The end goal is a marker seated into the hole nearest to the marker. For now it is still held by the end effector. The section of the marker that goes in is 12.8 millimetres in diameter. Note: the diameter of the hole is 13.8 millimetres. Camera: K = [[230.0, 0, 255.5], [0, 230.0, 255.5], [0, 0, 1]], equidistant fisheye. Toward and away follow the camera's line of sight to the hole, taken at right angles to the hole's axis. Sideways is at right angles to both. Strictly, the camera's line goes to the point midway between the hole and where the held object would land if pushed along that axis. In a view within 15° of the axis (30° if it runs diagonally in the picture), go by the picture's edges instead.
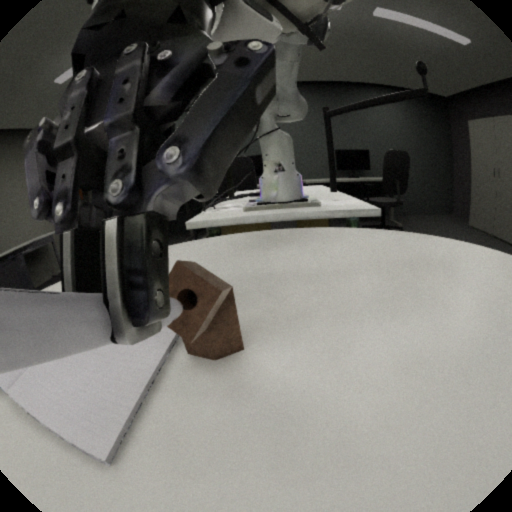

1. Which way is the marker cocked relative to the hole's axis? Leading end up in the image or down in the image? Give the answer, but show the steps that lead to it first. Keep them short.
Leading end at (182, 306)
50 mm back along its center line: (133, 314)
If it were straight, that would be at (136, 325)
The difference has a component of 11.4 px up in the image
At about 2.57 px/mm, that's 11.4 / 2.57 = 4.4 mm
Its tail end leans asin(4.4 / 50) = 5° that way, so its leading end points down in the image
=> down
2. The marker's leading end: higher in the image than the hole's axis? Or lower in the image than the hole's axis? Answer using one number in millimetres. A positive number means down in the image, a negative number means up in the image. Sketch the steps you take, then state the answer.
Leading end at (182, 306), hole at (187, 299)
Gap along the axis ≈ 11.1 mm
Pushed straight in, it lands at (188, 304)
Its miss has a component of 4.8 px down in the image
Scale that way ≈ 1.58 px/mm
Offset = 4.8 / 1.58 = 3.0 mm
=> 3.0
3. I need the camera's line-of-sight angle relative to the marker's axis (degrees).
24
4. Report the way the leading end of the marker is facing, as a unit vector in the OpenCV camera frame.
[0.09, 0.14, 0.99]
